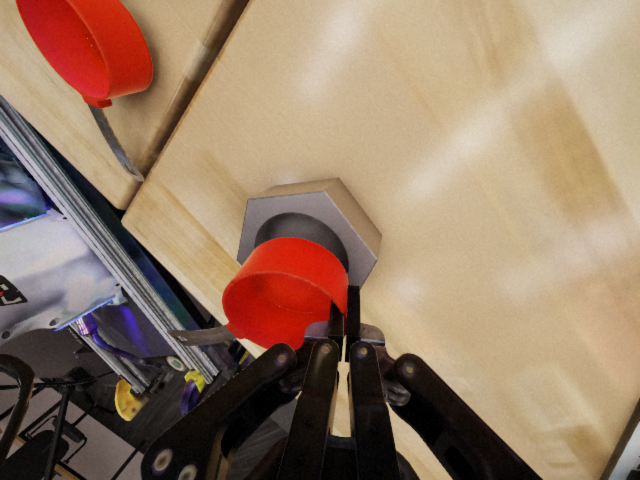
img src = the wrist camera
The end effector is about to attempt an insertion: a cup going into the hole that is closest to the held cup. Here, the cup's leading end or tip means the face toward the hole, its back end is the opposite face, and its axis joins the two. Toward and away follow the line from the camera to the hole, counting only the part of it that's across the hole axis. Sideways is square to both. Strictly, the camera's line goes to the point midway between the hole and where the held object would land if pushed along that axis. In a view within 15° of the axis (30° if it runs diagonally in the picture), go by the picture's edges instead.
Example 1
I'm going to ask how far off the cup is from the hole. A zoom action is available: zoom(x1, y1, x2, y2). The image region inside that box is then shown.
zoom(210, 160, 390, 340)
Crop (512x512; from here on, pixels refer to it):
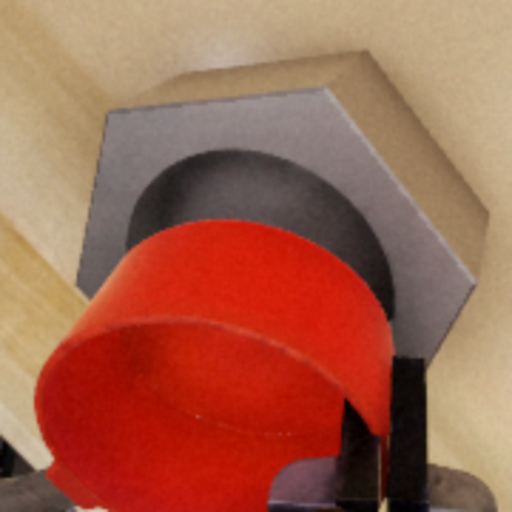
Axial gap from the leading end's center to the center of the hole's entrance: 11.0 mm
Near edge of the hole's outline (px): (325, 180)
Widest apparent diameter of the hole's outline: 287 px
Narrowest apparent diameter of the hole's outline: 228 px
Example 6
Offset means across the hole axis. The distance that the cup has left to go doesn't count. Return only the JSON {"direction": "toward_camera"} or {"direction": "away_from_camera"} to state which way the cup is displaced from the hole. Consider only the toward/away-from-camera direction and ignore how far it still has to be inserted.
{"direction": "away_from_camera"}
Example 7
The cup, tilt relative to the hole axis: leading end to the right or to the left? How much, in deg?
Left, 11°
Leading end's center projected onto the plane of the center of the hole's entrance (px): (265, 311)
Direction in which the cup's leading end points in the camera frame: [0.16, -0.56, 0.81]
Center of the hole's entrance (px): (253, 285)
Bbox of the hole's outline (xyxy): [126, 149, 393, 400]
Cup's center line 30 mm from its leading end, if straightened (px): (194, 418)
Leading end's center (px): (249, 335)
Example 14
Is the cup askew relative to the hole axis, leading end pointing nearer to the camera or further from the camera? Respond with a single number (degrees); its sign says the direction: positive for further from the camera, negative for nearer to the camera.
-3
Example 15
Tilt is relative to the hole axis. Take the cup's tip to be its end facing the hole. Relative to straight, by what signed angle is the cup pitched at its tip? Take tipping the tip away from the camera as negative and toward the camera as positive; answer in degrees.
+3°
